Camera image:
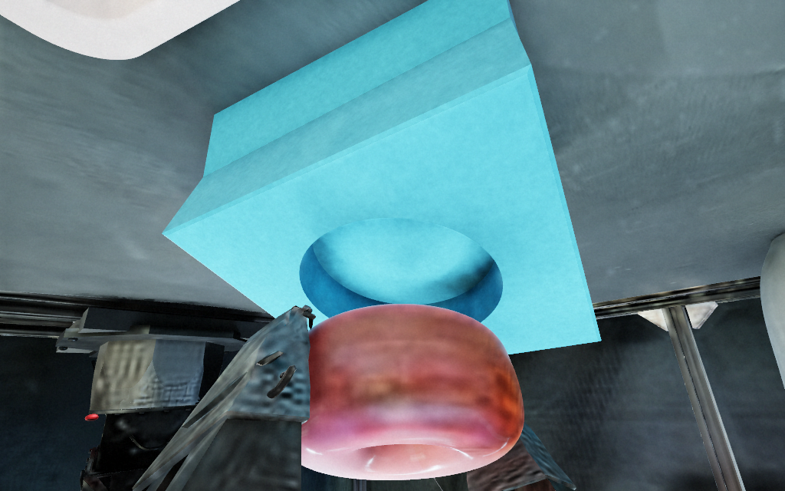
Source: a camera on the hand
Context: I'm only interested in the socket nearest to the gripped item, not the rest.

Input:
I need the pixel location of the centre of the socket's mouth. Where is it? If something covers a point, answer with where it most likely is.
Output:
(399, 291)

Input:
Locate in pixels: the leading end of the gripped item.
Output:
(396, 351)

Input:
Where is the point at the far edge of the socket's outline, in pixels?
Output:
(395, 340)

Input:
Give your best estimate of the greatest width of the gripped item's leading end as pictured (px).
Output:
190 px

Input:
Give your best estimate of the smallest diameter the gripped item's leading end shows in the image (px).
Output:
89 px

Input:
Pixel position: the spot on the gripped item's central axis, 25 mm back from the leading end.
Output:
(400, 454)

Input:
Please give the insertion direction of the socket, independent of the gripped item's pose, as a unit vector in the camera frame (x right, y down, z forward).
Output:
[0.09, -0.73, 0.68]

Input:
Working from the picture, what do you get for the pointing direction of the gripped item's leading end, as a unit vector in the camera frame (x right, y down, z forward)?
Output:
[-0.02, -0.74, 0.68]

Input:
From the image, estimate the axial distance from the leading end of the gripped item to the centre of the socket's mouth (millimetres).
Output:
20 mm

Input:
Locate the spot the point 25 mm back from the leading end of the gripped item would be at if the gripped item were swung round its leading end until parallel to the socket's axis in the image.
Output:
(387, 453)

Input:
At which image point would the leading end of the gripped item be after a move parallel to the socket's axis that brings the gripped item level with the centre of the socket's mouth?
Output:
(401, 291)

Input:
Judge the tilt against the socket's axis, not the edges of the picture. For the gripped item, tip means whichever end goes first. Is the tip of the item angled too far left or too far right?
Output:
Too far left

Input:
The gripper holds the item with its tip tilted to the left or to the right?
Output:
The tip is tilted to the left.

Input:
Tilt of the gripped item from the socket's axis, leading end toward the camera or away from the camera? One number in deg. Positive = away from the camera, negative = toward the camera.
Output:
0
